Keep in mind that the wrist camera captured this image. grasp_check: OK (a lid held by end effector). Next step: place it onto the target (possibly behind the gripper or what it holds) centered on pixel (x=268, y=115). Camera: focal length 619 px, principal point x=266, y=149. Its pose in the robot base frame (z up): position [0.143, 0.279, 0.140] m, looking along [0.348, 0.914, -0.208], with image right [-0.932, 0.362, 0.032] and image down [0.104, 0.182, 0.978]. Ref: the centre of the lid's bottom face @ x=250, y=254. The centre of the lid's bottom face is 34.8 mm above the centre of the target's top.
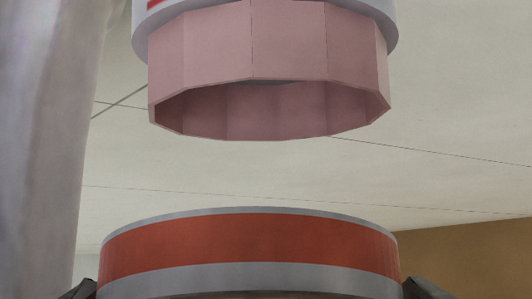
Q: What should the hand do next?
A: Swing the lid's rear end 13° further from the camera, pivoting on its leading end. Shift the lid 5 mm to the right and 5 mm further from the camera. Then slide it straight on.
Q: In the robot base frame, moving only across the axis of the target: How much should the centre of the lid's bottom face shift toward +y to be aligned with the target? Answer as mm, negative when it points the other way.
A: 6
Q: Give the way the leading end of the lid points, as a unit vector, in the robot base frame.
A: [0.07, 0.21, -0.98]
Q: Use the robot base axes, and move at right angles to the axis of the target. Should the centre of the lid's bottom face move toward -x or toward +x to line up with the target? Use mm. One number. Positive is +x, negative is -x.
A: -3
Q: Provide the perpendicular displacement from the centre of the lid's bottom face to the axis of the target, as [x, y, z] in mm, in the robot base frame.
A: [-3.2, 6.3, 0.0]
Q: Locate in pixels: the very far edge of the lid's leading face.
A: x=253, y=286
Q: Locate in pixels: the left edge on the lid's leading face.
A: x=103, y=258
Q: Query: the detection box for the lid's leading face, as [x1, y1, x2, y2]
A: [100, 206, 397, 286]
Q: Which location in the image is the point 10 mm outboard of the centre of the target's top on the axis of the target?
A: x=269, y=154
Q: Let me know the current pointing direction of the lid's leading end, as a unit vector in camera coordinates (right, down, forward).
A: [-0.02, -0.91, 0.42]
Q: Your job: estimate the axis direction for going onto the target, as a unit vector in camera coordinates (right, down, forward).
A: [-0.03, -0.98, 0.21]
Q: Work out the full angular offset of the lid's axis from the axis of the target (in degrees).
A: 13
